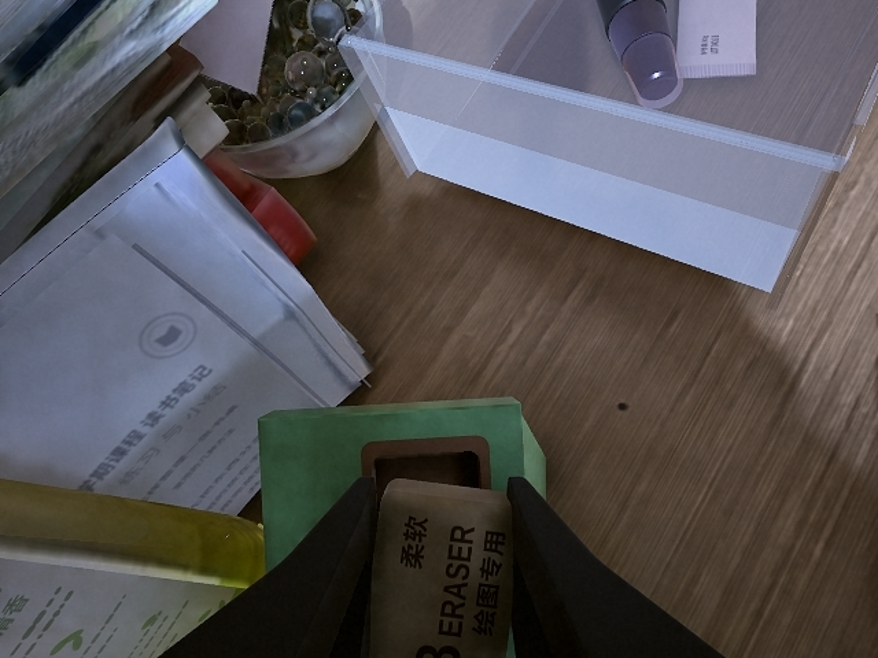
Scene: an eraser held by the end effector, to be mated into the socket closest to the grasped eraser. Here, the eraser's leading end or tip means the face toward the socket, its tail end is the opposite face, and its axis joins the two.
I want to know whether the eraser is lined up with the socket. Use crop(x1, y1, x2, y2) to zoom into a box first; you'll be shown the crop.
crop(290, 338, 610, 658)
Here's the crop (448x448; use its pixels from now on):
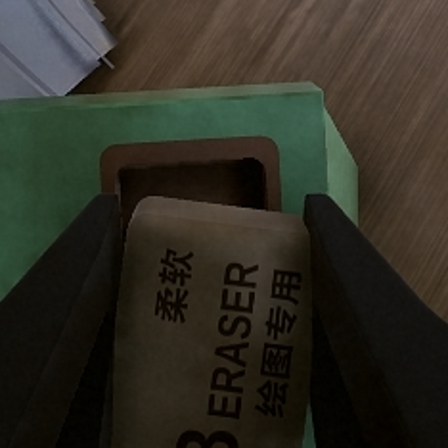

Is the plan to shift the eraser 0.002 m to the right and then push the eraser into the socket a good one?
Not yet. That move goes the wrong way. Turn the eraser 10° anticlockwise, as seen from its tail end. Move the eraser 0.002 m to the left. Then slide it straight in.

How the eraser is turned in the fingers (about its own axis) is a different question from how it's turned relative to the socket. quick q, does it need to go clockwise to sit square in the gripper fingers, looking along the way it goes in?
no
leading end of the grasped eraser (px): [209, 344]
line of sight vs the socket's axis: 18°
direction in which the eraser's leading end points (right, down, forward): [0.01, 0.04, 1.00]
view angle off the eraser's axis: 20°
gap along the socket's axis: 0.029 m
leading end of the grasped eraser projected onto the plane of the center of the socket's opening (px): [205, 276]
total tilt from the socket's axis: 2°
